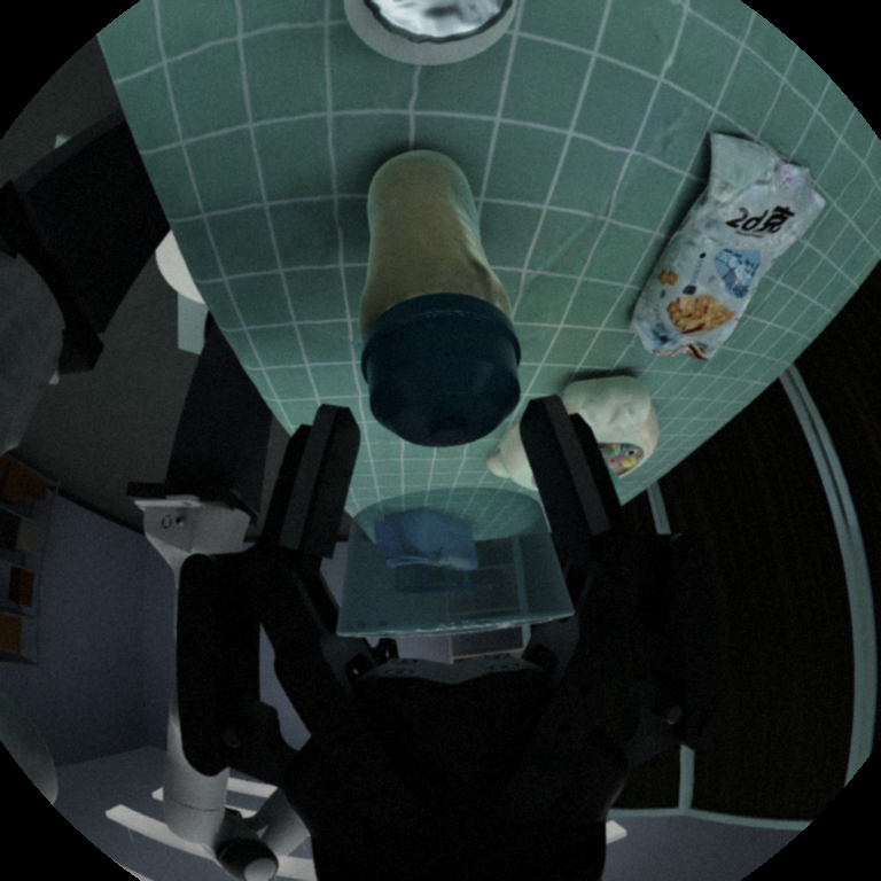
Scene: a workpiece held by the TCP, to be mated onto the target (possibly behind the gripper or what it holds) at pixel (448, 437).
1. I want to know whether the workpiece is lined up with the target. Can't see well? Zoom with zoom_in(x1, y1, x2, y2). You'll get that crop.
zoom_in(340, 390, 640, 690)
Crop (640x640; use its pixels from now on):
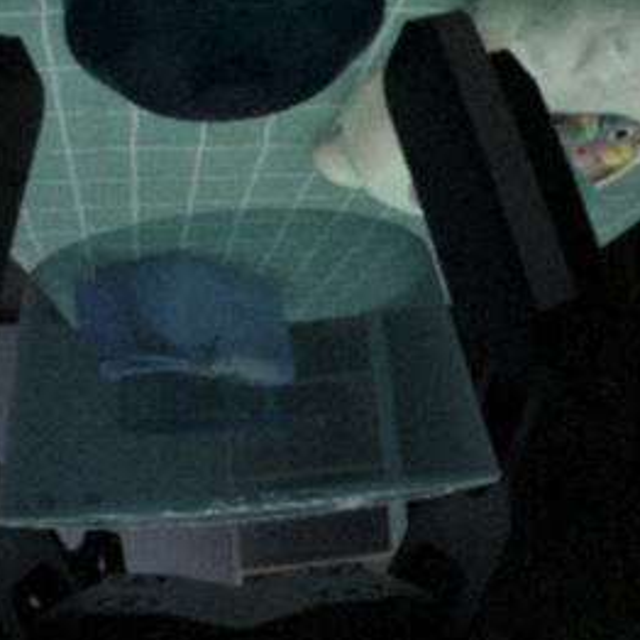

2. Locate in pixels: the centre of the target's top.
[232, 102]

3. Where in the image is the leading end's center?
[229, 291]

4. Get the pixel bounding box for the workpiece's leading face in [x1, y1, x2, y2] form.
[23, 207, 432, 342]

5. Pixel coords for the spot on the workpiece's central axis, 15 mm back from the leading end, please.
[239, 417]

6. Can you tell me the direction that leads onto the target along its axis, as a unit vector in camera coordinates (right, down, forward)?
[-0.08, -0.89, 0.45]

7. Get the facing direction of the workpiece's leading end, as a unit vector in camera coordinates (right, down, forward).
[-0.07, -0.85, 0.52]

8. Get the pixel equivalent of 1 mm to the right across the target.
7.9

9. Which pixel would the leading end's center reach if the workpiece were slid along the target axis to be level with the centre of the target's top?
[214, 112]

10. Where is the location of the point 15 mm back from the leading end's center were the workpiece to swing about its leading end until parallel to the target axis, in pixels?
[239, 418]

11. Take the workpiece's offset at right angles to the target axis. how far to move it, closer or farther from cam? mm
closer, 2 mm

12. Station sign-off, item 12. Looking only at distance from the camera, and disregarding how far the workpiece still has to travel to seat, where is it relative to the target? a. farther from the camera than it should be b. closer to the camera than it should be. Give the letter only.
a

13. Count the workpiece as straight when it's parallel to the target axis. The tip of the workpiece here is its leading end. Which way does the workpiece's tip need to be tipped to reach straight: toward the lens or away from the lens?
Toward the lens, by 4°.
